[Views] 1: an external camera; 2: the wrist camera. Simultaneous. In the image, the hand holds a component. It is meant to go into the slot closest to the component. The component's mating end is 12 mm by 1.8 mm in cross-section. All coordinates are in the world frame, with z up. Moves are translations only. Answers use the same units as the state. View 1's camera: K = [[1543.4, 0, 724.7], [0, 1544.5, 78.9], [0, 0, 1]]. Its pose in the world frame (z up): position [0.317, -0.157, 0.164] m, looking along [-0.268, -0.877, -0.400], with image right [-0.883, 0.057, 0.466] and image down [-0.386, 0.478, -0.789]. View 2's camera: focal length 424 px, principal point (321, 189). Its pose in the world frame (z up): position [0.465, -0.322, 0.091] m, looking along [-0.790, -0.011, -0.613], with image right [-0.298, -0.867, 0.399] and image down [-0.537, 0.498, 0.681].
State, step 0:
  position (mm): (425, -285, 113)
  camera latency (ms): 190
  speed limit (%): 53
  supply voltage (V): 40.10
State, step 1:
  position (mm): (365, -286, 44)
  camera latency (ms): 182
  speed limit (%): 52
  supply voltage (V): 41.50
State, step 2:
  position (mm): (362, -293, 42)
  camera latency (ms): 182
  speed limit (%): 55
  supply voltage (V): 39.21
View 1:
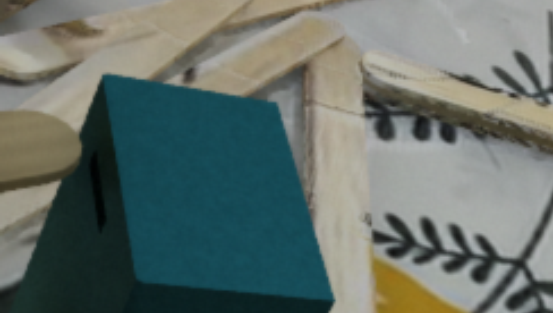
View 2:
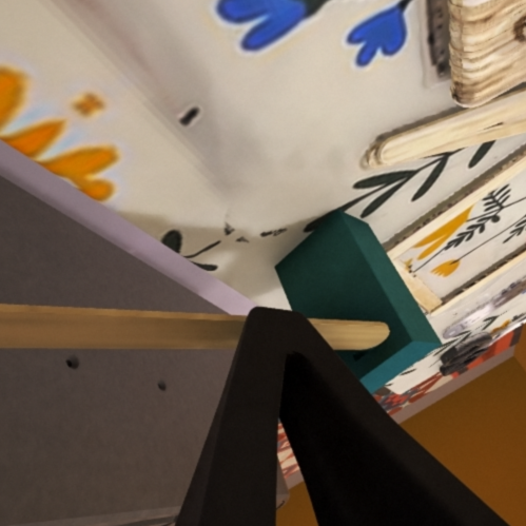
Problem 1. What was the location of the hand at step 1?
(365, -286, 44)
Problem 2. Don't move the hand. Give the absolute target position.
(362, -293, 42)
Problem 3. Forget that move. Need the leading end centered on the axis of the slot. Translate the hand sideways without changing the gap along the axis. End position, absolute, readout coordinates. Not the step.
(359, -286, 41)
